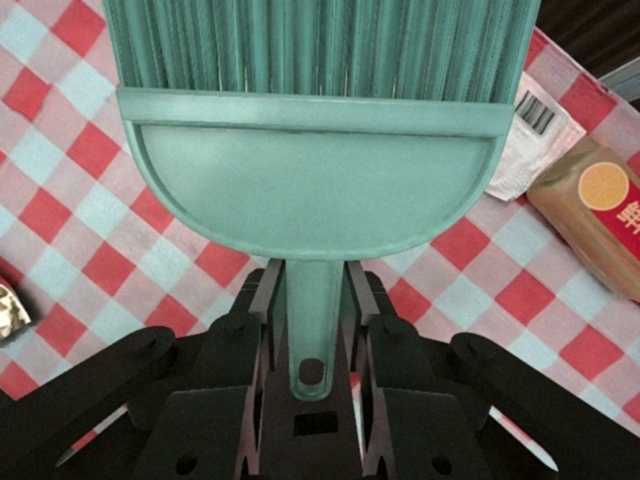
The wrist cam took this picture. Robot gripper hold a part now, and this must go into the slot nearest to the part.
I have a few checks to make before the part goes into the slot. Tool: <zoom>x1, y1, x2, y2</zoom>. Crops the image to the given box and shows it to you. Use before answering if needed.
<zoom>230, 260, 450, 480</zoom>
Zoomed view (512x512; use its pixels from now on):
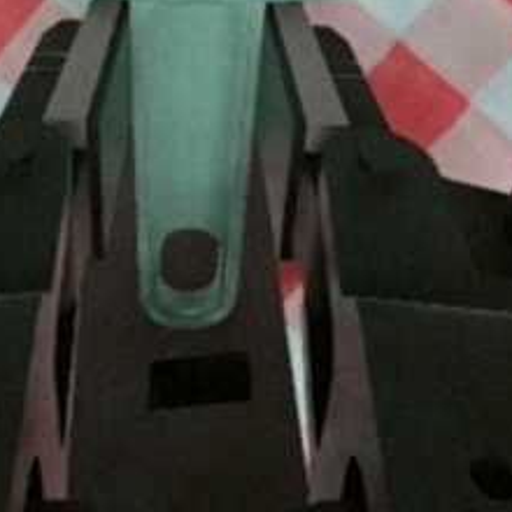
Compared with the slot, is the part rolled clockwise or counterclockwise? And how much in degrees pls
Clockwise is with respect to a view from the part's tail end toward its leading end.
0°
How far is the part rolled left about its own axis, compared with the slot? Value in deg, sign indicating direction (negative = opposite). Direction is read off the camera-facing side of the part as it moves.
0
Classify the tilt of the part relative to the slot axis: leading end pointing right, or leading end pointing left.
Left
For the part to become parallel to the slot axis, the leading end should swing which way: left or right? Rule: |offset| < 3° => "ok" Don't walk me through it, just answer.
Right
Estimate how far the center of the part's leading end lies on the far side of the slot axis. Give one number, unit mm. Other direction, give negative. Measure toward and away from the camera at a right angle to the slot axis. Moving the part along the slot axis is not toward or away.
-1
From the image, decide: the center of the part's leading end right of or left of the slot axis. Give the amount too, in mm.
Right, 1 mm
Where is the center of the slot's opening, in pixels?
(199, 379)
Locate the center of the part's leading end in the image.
(187, 313)
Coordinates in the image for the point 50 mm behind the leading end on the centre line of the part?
(193, 123)
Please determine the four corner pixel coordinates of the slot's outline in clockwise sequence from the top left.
(150, 360), (248, 350), (252, 400), (146, 411)
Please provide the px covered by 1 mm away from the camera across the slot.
4.4
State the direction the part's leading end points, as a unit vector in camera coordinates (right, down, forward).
[-0.04, 0.93, 0.36]
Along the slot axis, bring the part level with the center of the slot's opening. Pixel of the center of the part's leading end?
(202, 382)
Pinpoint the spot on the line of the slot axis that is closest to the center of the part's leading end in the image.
(184, 311)
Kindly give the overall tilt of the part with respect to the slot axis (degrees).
10°
